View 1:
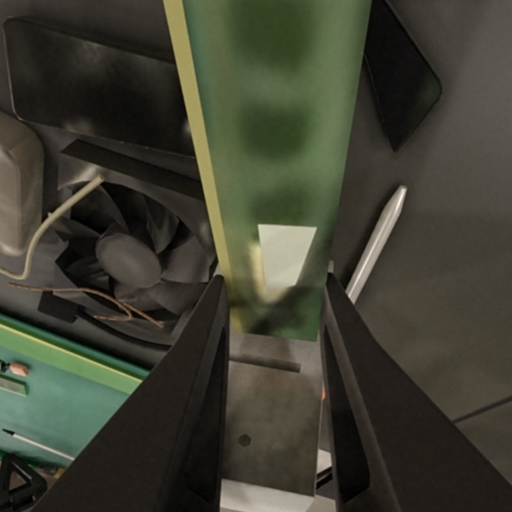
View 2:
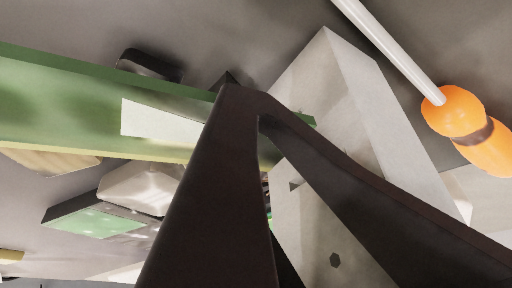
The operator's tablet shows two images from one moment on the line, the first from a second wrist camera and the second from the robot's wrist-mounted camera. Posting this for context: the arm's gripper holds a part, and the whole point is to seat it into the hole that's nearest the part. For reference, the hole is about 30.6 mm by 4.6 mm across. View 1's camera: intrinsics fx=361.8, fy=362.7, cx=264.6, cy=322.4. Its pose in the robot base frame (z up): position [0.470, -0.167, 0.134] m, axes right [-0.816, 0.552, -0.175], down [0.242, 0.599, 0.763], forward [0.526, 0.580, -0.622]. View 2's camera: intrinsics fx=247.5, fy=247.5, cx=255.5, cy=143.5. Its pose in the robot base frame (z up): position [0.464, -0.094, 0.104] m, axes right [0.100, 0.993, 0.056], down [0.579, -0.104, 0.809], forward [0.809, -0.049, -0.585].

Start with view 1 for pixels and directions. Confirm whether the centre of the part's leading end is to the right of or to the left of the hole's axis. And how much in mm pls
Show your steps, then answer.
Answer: Leading end at (275, 332), hole at (261, 361)
Gap along the axis ≈ 14.6 mm
Pushed straight in, it lands at (272, 354)
Its miss has a component of 9.6 px to the right
Scale that way ≈ 2.56 px/mm
Offset = 9.6 / 2.56 = 3.8 mm
Final answer: Right, 3.8 mm
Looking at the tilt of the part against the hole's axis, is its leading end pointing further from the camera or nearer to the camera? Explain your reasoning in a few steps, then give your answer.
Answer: If it were straight, the part would be seen about 37° from end-on
It's seen about 31° from end-on
Its back end leans 37 - 31 = 6° nearer to the camera, so its leading end points further from the camera
Final answer: Further
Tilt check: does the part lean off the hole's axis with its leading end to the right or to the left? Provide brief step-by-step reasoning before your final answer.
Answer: Leading end at (275, 332)
50 mm back along its center line: (272, 227)
If it were straight, that would be at (293, 214)
The difference has a component of 18.9 px to the left
At about 3.99 px/mm, that's 18.9 / 3.99 = 4.7 mm
Its back end leans asin(4.7 / 50) = 5° that way, so its leading end points to the right
Final answer: Right
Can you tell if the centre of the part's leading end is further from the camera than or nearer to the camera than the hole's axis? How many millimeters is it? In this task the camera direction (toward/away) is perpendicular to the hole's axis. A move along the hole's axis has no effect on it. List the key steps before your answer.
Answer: View 1: leading end at (275, 332), hole at (261, 361)
View 2: leading end at (288, 147), hole at (314, 170)
Let g be the gap along the axis, d the offset away from view 1's camera, and s the offset to the right in view 1
s ≈ 3.7 mm
In view 1 it looks 10.9 mm out along the axis: 0.54 g + 0.84 d - 0.02 s = 10.9
In view 2 it looks -5.3 mm across the axis (down is positive): -0.74 d - 0.68 s = -5.3
Solving: g = 14.5 mm, d = 3.8 mm
Final answer: Further, 3.8 mm
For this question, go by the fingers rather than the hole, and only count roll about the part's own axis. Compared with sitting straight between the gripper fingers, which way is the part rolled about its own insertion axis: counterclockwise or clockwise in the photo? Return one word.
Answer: clockwise
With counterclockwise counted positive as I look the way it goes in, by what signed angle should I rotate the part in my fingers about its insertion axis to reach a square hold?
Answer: 10°
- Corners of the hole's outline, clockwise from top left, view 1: (224, 349), (301, 363), (299, 373), (221, 359)
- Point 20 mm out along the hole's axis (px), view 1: (265, 330)
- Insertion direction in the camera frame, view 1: [-0.07, 0.62, 0.78]
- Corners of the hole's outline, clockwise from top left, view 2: (288, 182), (343, 144), (347, 155), (290, 191)
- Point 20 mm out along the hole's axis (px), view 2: (271, 157)
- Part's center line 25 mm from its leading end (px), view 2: (222, 136)
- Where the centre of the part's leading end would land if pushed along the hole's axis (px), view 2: (318, 157)
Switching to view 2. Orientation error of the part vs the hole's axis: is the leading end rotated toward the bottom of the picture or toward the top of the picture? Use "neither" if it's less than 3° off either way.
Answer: Up
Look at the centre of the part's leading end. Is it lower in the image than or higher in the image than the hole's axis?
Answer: Higher
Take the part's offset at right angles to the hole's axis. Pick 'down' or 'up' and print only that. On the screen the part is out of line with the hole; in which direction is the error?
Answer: up
